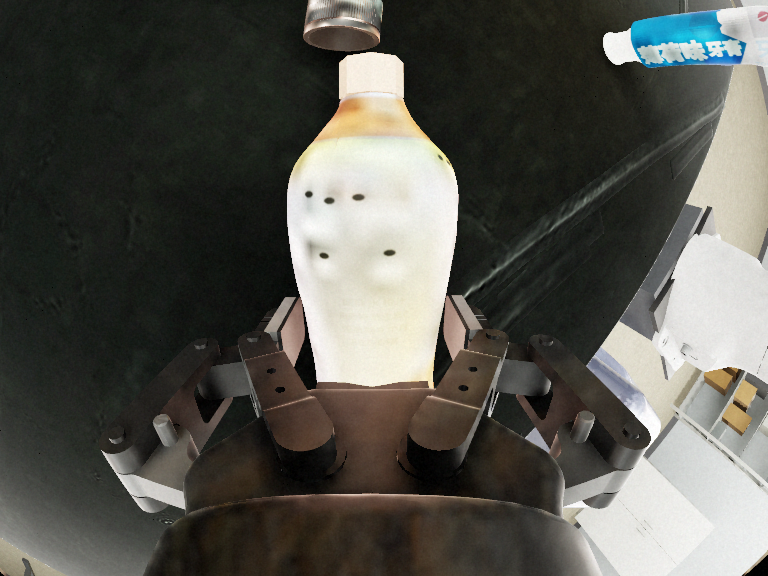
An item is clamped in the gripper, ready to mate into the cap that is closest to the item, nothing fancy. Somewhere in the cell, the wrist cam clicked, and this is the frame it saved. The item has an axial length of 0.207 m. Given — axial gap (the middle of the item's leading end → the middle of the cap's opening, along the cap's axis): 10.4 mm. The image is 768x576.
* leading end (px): (371, 62)
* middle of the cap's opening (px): (341, 39)
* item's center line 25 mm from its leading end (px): (371, 120)
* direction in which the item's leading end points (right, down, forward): [0.00, -0.94, -0.35]
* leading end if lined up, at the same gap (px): (338, 61)
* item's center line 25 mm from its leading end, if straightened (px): (365, 120)
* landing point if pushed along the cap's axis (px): (373, 39)

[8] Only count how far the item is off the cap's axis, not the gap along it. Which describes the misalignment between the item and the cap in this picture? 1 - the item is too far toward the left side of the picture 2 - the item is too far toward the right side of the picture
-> 2

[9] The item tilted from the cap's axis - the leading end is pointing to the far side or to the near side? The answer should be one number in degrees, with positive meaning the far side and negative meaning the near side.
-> +1

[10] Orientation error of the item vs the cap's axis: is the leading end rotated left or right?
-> left

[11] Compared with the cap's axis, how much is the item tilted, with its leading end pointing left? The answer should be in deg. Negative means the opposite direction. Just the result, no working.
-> +5

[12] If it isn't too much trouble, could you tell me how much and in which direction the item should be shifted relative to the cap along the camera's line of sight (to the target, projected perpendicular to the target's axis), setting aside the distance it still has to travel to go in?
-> 3.1 mm away from the camera

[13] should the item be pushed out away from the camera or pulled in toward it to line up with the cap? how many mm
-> pushed out away from the camera, 3.1 mm
